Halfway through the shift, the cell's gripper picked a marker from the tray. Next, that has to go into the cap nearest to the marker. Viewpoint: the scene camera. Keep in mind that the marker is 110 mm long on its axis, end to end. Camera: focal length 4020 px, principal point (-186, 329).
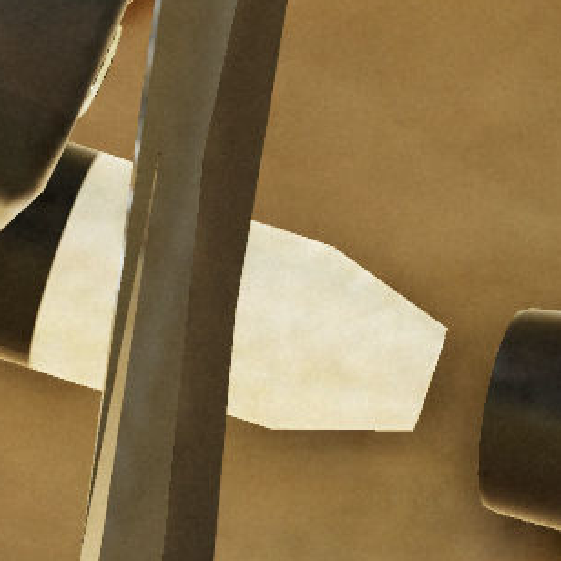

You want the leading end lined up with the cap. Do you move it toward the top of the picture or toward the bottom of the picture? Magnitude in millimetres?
1.2 mm down
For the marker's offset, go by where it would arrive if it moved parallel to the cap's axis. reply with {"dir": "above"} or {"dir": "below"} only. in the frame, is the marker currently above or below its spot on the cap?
{"dir": "above"}
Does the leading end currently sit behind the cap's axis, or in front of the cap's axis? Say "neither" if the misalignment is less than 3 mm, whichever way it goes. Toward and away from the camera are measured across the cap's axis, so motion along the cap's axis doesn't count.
neither
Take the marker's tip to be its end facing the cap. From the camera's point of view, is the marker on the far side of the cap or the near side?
The near side
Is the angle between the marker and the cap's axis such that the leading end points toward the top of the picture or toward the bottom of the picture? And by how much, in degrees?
8.2° down
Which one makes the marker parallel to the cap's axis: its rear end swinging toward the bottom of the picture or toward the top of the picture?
down
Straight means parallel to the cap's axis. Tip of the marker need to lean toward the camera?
Yes
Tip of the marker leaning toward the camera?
No
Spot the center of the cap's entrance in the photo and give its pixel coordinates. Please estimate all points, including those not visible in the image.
(508, 409)
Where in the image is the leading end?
(430, 379)
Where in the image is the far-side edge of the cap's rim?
(526, 412)
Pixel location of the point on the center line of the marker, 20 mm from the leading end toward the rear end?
(175, 295)
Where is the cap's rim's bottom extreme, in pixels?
(490, 506)
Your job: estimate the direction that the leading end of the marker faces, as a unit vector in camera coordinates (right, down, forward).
[0.94, 0.31, -0.17]
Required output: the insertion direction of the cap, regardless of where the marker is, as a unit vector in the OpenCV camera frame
[0.92, 0.17, -0.36]
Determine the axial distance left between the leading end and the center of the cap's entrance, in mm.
5.8
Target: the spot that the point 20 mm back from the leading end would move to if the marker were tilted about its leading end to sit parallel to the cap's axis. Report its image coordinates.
(175, 334)
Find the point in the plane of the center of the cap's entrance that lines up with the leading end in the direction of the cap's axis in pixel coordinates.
(506, 393)
